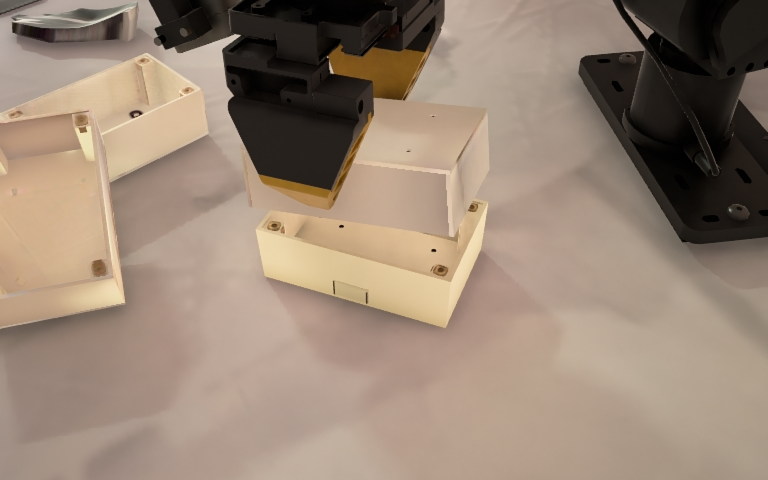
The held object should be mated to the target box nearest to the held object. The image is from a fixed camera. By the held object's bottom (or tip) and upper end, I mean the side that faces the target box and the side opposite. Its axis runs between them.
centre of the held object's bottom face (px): (371, 187)
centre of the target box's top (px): (374, 215)
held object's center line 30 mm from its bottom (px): (366, 136)
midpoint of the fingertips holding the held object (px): (343, 170)
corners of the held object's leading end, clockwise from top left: (304, 147), (489, 168), (453, 237), (248, 206)
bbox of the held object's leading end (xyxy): [248, 147, 489, 237]
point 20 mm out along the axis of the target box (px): (373, 186)
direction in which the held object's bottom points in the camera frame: [0.07, 0.83, 0.56]
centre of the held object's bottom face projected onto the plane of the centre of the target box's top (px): (371, 219)
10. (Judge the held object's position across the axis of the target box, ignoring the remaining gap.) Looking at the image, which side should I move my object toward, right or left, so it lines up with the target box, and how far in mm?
Right, 1 mm
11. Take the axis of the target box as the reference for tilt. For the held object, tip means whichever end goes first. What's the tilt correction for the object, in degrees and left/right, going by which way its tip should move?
4° left
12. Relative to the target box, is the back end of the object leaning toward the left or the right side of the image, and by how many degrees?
Toward the left side, 4 degrees
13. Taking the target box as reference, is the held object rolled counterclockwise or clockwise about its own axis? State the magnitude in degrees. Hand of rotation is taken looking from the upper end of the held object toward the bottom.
counterclockwise, 1°
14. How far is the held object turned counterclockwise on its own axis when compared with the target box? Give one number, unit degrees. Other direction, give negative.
1
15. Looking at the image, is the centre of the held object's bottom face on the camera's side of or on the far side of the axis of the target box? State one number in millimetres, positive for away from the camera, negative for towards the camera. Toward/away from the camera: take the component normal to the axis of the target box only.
-3
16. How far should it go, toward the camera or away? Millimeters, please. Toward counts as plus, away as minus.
-3 mm
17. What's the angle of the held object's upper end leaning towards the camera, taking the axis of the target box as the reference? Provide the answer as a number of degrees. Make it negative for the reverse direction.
-8
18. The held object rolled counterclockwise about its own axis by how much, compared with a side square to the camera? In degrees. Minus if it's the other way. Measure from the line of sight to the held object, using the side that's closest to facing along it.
-24
